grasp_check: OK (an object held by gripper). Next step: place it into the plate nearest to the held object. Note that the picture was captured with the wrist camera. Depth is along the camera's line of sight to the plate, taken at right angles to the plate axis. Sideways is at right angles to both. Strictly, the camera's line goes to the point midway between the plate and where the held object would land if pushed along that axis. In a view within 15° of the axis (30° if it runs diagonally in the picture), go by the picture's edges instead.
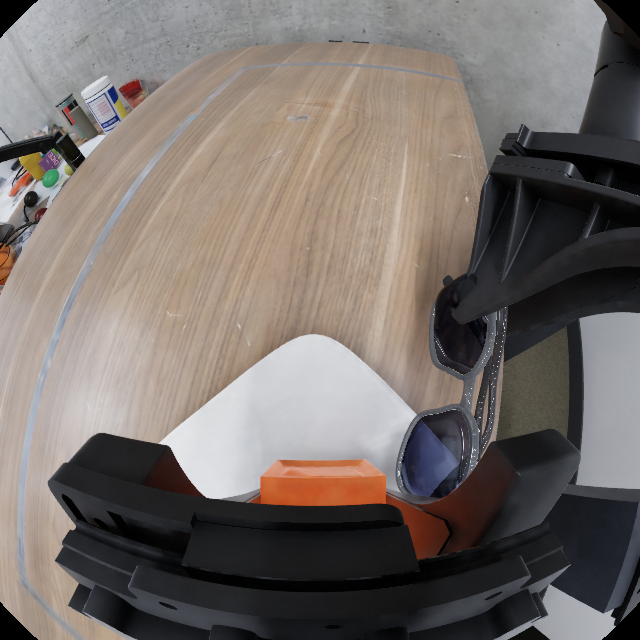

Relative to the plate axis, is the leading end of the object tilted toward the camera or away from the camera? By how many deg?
toward, 1.3°

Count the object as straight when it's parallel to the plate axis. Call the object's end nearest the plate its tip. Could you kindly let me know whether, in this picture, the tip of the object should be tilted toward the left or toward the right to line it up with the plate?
The tip should be tilted toward the right.

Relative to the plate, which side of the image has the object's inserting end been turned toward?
Left

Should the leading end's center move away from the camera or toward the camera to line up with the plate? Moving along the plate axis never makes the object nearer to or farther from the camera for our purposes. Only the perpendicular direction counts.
away

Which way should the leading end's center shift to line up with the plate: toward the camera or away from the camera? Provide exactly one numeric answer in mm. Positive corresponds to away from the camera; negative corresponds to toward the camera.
21

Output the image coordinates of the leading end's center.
(321, 502)

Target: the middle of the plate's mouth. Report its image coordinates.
(300, 516)

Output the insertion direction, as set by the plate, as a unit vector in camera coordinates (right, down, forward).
[0.07, 0.38, 0.92]

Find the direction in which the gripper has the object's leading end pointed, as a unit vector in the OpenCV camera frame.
[-0.02, 0.32, 0.95]

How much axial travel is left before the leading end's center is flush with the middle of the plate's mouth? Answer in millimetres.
21 mm

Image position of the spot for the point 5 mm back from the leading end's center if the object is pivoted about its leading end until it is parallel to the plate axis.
(320, 503)

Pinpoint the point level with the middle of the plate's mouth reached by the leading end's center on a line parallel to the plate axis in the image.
(323, 495)
